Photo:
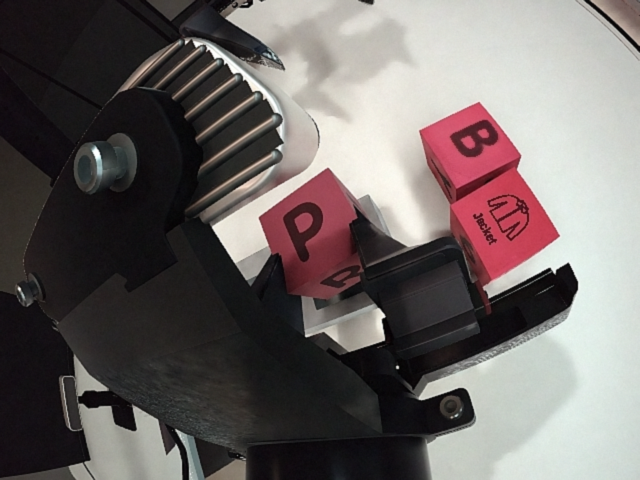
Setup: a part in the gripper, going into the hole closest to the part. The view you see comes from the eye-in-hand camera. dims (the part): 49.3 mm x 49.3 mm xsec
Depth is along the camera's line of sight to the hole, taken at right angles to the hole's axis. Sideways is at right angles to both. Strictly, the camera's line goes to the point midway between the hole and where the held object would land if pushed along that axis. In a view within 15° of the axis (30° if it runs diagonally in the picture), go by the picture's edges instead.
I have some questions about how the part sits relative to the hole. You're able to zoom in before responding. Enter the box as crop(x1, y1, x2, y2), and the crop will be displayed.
crop(260, 180, 450, 370)
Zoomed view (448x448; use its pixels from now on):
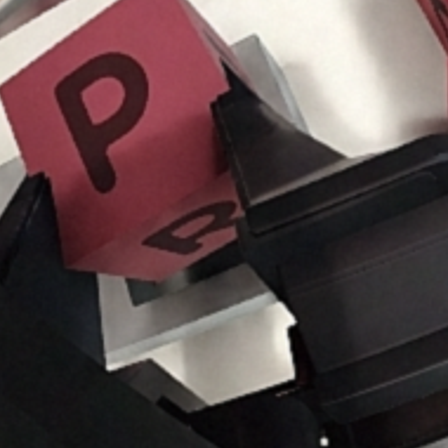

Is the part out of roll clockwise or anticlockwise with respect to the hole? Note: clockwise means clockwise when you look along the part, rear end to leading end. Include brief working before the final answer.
Across its leading end, its midline runs from (125, 207) to (270, 116)
Matched to the hole, that would run from (121, 198) to (275, 125)
So it's rolled about 7° anticlockwise
Answer: anticlockwise

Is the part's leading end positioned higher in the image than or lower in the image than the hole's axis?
higher

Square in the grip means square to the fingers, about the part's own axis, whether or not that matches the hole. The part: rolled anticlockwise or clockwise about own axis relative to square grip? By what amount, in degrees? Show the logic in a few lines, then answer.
Across its leading end, its midline runs from (125, 207) to (270, 116)
Square in the fingers, that would run from (121, 196) to (276, 126)
So it's rolled about 8° anticlockwise
Answer: 8° anticlockwise

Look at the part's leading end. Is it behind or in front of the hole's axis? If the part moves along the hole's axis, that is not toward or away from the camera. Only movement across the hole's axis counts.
in front

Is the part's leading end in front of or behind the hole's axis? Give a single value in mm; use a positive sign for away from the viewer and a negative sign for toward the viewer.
-3.1

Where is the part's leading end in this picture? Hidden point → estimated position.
(196, 162)

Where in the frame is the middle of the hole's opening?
(182, 195)

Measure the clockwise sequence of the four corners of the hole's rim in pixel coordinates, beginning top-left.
(87, 155), (230, 83), (293, 242), (133, 307)

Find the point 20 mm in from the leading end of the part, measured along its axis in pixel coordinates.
(167, 146)

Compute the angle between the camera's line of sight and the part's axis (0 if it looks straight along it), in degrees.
25

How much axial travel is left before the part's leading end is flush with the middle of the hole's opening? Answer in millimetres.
8.9 mm

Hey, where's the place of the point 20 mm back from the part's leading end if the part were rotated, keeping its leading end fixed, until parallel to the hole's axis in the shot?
(167, 145)

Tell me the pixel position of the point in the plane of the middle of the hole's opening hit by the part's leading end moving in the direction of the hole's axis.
(207, 169)

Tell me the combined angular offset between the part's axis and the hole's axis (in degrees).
0
